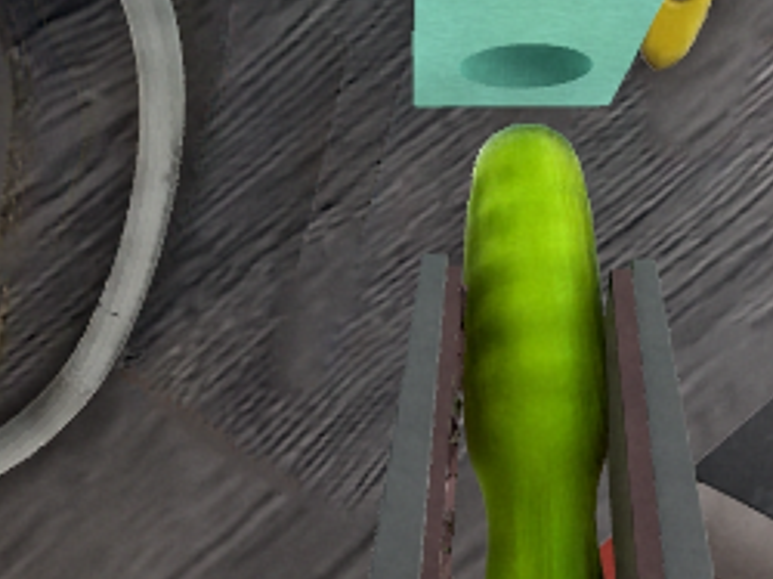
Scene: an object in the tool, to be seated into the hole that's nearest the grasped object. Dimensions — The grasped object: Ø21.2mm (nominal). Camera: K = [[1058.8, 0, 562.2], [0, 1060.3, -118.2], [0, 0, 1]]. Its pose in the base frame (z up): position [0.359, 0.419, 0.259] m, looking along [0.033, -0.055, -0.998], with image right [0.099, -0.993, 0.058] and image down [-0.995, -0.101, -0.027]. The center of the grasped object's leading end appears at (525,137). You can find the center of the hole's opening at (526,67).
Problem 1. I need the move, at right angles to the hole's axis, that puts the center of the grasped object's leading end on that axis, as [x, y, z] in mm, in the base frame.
[1.4, -0.1, 2.7]
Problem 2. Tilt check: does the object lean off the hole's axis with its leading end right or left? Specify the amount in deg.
Left, 1.0 degrees
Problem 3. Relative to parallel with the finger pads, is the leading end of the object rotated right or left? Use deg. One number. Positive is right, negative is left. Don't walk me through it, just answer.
-3.1
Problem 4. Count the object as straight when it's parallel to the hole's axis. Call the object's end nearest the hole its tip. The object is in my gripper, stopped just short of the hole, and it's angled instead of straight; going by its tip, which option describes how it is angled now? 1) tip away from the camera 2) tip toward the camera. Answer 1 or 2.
1
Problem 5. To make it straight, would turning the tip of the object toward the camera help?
Yes
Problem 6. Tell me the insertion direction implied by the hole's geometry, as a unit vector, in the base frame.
[0.88, 0.10, -0.46]
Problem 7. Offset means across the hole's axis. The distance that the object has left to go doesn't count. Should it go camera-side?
Yes.
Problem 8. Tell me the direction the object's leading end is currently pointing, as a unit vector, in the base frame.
[0.73, 0.10, -0.67]
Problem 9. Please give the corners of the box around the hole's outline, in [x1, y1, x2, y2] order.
[458, 43, 592, 88]
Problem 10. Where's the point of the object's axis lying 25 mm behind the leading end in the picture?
(531,283)
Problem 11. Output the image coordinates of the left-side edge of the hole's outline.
(458,69)
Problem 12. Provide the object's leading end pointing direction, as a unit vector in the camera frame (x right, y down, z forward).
[-0.06, -0.72, 0.69]
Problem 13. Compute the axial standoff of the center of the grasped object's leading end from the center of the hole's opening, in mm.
11.2 mm
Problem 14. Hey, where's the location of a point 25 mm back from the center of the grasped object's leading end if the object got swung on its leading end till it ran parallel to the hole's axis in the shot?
(529,295)
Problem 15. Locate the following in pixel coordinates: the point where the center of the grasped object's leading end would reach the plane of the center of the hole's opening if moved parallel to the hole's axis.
(524,73)
